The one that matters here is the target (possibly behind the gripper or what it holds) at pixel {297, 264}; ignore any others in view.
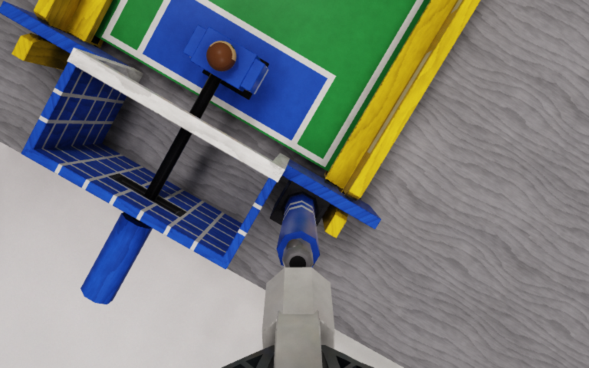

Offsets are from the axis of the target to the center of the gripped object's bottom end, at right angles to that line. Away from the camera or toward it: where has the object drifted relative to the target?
Away from it
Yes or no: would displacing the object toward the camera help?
Yes
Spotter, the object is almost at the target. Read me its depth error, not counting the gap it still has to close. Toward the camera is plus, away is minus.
-5.1 mm
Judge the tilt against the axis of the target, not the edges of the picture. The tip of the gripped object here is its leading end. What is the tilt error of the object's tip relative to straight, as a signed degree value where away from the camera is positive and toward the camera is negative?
-19°
